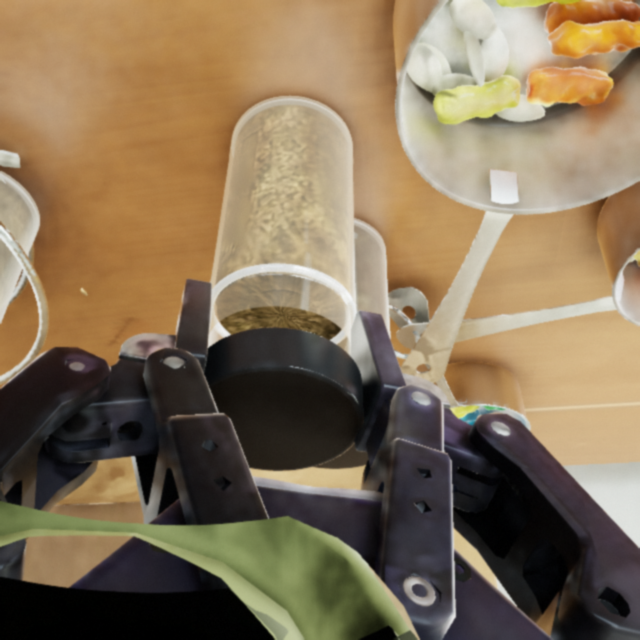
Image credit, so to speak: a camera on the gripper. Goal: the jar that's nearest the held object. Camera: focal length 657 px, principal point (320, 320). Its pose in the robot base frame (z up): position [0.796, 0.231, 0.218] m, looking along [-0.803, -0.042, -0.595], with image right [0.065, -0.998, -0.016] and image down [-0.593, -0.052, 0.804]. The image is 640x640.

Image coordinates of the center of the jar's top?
(281, 318)
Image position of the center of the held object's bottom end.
(277, 385)
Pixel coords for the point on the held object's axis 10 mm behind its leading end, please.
(275, 416)
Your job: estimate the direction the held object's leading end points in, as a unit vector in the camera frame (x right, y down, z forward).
[0.00, -0.71, 0.70]
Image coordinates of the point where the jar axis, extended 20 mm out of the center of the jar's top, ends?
(277, 378)
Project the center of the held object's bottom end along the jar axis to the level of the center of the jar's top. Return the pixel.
(281, 314)
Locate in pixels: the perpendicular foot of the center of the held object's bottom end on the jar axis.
(276, 389)
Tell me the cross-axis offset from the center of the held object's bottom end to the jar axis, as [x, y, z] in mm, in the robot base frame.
[-2.0, 0.1, 0.0]
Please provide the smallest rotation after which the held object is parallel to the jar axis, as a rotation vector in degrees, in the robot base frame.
[-1, -8, 0]
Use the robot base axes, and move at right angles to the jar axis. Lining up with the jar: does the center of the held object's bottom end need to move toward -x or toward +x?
-x
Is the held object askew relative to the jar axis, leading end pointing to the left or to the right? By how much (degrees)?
1° left
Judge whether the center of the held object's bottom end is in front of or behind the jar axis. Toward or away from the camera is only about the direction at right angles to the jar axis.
In front
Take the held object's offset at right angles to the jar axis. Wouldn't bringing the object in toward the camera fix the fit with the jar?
No
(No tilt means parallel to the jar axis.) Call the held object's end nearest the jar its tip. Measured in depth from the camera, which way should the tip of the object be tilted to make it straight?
Toward the camera
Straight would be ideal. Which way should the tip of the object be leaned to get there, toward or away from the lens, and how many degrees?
Toward the lens, 8°
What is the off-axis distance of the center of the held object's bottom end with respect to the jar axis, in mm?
2.0
